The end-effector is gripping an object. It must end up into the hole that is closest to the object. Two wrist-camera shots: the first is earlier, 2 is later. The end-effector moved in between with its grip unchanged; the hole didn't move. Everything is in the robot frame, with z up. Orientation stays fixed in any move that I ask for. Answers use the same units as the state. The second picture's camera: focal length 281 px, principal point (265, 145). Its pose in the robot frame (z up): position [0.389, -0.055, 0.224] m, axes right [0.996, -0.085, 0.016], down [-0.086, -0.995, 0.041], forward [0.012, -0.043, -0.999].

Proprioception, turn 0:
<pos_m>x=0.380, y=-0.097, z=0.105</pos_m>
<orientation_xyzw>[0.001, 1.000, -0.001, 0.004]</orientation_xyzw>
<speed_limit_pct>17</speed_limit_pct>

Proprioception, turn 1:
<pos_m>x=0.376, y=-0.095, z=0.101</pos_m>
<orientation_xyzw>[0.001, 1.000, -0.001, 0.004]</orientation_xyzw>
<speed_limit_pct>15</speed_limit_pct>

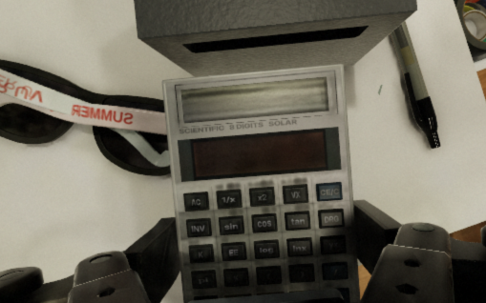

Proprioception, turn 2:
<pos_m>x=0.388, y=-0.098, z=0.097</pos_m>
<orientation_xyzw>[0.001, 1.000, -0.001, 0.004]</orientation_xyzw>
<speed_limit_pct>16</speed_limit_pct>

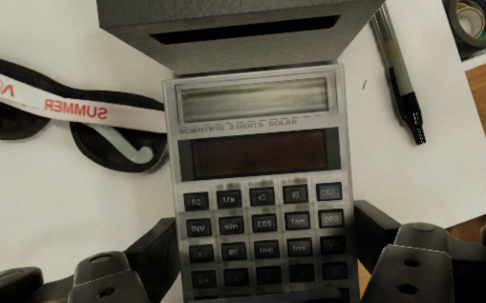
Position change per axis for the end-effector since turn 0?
x=0.008, y=-0.001, z=-0.008
